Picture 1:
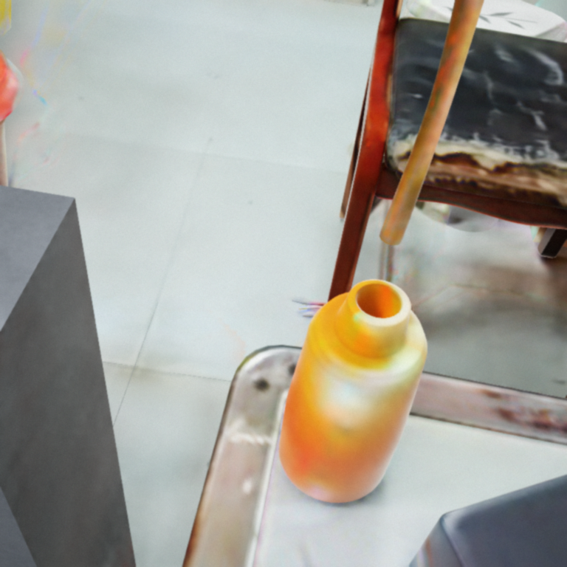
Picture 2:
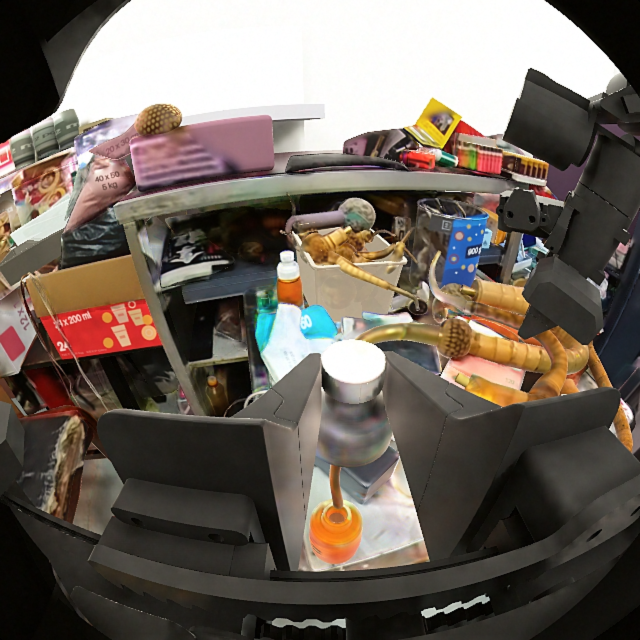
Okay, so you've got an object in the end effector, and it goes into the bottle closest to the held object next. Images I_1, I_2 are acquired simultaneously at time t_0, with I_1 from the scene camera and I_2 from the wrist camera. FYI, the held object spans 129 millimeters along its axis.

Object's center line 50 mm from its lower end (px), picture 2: [341, 470]
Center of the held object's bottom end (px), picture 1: [390, 239]
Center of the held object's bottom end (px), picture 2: [338, 504]
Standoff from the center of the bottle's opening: 0.0258 m

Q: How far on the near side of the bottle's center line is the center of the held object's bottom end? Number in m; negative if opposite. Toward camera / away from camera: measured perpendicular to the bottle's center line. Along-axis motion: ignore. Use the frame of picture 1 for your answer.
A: -0.0003
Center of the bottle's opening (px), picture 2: [337, 513]

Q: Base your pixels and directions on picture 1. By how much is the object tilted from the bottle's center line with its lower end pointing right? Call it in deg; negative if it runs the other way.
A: -2
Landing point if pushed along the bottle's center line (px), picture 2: [337, 516]
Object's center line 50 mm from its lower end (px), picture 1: [440, 89]
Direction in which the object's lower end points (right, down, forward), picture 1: [-0.12, 0.67, 0.74]
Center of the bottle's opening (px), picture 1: [379, 300]
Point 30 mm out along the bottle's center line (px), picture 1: [400, 231]

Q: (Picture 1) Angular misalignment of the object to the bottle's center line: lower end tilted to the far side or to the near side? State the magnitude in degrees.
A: Far side, 1°
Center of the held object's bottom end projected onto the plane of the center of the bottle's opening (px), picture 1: [372, 298]

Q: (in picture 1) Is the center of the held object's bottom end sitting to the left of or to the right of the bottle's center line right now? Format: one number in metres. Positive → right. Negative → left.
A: -0.0022

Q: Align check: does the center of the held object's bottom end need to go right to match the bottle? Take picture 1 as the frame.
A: Yes

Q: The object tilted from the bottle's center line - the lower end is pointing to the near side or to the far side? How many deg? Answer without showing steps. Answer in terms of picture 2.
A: Near side, 2°
